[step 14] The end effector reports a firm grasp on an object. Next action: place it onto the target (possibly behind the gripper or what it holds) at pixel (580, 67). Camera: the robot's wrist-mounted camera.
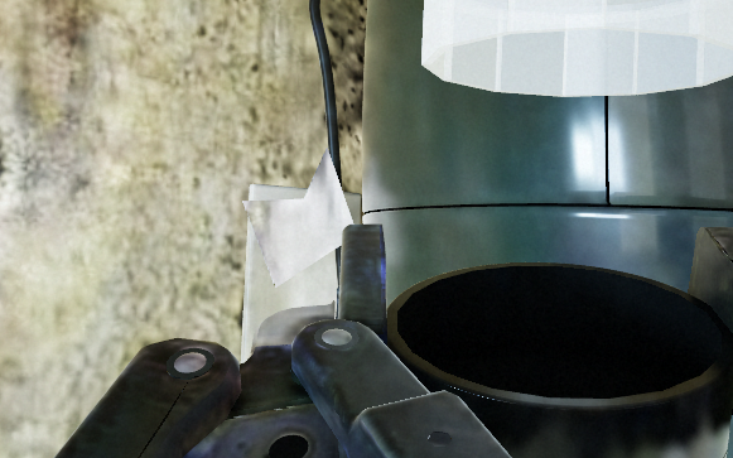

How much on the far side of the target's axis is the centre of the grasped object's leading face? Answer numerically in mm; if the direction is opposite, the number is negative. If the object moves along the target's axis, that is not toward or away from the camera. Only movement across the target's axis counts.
6.1
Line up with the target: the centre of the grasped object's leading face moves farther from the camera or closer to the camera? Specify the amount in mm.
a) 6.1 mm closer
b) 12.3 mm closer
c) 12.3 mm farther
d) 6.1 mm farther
a
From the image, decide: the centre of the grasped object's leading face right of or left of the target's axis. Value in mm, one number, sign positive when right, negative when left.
-2.5
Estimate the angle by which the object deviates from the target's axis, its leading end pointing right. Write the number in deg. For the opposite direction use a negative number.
0.7
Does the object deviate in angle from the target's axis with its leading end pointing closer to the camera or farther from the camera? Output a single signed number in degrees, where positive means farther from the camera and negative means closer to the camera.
-21.3
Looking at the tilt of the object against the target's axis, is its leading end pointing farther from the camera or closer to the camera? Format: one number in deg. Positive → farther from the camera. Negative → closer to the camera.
-21.3
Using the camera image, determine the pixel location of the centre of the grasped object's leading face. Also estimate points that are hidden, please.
(553, 321)
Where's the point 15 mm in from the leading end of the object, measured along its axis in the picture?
(549, 404)
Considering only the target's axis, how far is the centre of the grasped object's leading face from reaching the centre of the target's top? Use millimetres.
39.8 mm
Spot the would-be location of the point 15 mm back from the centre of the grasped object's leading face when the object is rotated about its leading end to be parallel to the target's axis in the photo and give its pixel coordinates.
(549, 415)
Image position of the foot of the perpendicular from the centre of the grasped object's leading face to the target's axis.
(570, 324)
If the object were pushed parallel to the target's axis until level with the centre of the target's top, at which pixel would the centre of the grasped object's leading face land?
(563, 75)
